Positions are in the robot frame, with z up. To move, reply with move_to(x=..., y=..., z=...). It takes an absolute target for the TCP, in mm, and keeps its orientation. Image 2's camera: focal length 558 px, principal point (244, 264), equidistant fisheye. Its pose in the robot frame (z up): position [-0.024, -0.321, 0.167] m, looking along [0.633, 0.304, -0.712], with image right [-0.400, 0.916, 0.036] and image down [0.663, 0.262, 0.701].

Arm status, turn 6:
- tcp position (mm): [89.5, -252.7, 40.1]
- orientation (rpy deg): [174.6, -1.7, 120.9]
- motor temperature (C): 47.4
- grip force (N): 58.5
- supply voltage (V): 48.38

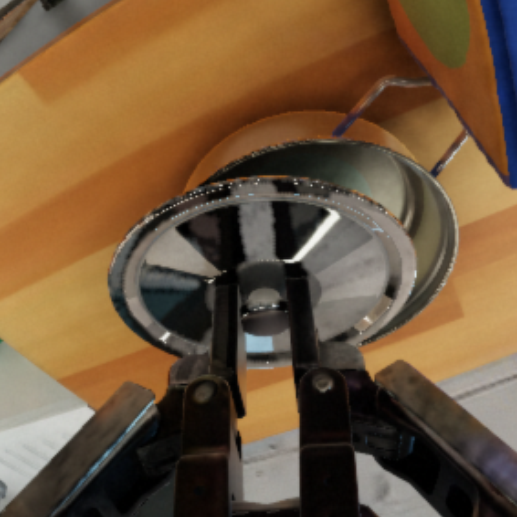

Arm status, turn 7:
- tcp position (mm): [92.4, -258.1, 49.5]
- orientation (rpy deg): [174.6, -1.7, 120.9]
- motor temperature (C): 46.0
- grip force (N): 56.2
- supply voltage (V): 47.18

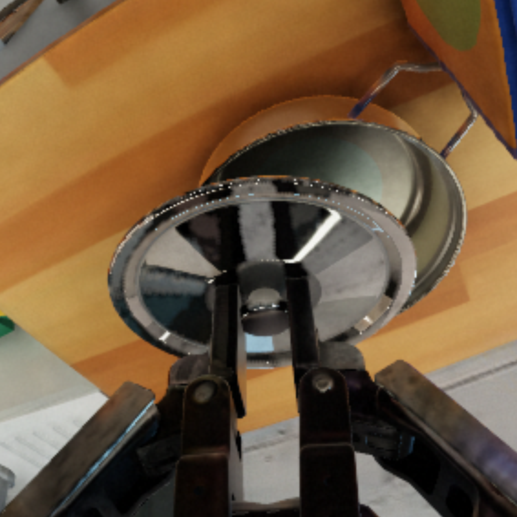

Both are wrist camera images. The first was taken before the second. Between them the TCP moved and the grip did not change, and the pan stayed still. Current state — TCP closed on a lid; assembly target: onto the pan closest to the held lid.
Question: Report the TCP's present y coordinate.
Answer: -258.1

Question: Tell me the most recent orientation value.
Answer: [174.6, -1.7, 120.9]

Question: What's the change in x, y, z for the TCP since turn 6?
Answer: [2.9, -5.4, 9.4]

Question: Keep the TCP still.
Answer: move_to(x=92.4, y=-258.1, z=49.5)
